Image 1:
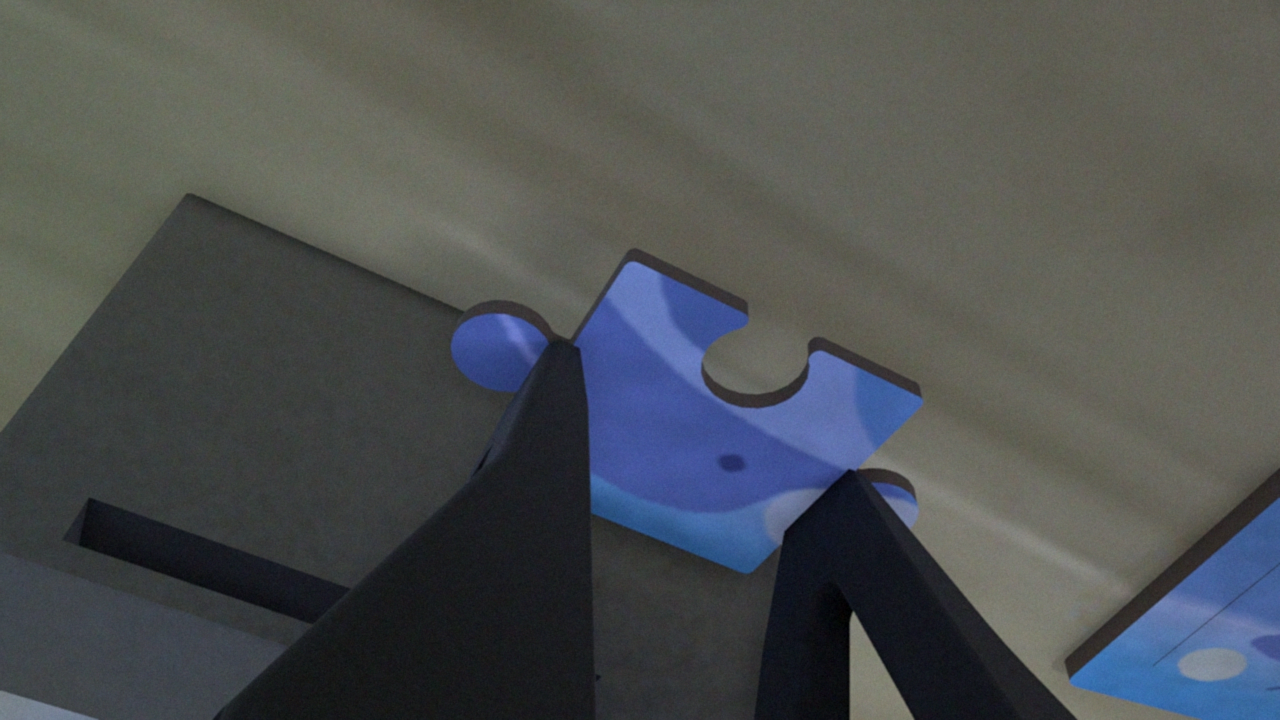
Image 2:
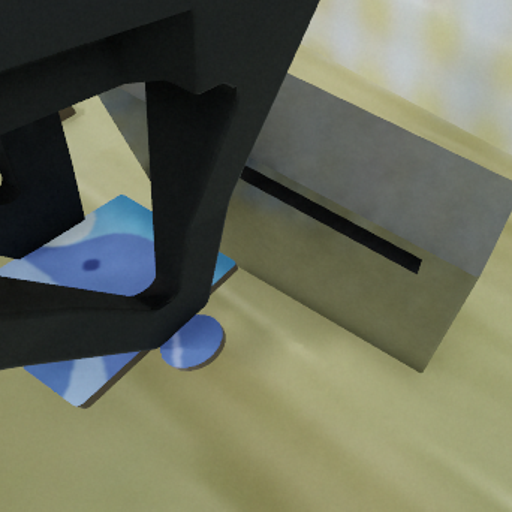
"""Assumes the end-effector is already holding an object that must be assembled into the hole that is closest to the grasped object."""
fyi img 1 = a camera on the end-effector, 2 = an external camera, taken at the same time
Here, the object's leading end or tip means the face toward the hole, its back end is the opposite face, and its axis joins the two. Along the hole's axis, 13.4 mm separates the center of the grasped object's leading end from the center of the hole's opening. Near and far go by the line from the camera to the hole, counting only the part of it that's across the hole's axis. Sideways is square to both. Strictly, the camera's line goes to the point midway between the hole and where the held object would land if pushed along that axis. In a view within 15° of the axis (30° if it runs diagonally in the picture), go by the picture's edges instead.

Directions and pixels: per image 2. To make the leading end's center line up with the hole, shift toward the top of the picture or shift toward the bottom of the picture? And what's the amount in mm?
11.4 mm down
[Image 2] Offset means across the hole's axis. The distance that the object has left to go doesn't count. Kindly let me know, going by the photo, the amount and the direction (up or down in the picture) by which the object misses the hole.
Up, 11.4 mm
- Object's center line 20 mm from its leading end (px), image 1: (698, 429)
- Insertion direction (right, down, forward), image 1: [-0.46, 0.64, 0.61]
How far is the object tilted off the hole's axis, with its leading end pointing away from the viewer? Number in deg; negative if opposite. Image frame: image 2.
-1
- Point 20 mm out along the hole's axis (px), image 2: (228, 259)
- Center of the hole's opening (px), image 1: (354, 614)
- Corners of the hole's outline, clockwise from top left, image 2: (177, 128), (422, 259), (417, 274), (187, 149)
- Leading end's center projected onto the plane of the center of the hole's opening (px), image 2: (219, 200)
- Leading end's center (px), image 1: (624, 518)
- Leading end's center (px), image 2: (179, 229)
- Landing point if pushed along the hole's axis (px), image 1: (583, 568)
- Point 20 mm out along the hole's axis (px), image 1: (405, 526)
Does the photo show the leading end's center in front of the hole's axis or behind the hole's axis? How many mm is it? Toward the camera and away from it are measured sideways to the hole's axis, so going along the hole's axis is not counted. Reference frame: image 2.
32.8 mm behind
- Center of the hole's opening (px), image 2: (294, 200)
